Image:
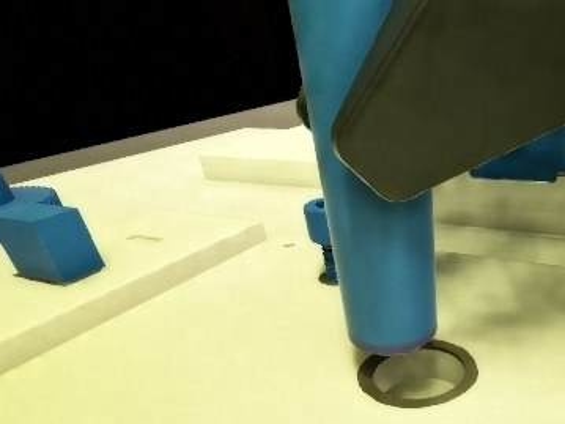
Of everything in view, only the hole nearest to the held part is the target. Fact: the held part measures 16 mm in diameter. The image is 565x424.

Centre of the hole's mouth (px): x=418, y=370
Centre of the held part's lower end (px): x=392, y=330
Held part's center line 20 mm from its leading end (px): x=381, y=221
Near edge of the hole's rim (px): x=422, y=398
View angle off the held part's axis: 57°
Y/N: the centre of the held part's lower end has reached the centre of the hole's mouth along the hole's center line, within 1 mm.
No
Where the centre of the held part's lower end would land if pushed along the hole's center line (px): x=396, y=363
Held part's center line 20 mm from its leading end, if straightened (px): x=379, y=218
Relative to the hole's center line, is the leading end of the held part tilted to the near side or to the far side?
Far side
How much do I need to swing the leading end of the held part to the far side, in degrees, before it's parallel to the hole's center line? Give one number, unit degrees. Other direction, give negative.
-3
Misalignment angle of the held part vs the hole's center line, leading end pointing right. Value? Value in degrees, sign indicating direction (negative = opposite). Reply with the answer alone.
-1
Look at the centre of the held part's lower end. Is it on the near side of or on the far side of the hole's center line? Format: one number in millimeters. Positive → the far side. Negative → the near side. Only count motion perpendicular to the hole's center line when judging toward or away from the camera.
2.9
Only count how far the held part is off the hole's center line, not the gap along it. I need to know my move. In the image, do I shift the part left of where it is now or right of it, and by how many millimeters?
Right of it, 3.9 mm
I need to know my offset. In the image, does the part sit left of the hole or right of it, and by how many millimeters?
Left of it, 3.9 mm
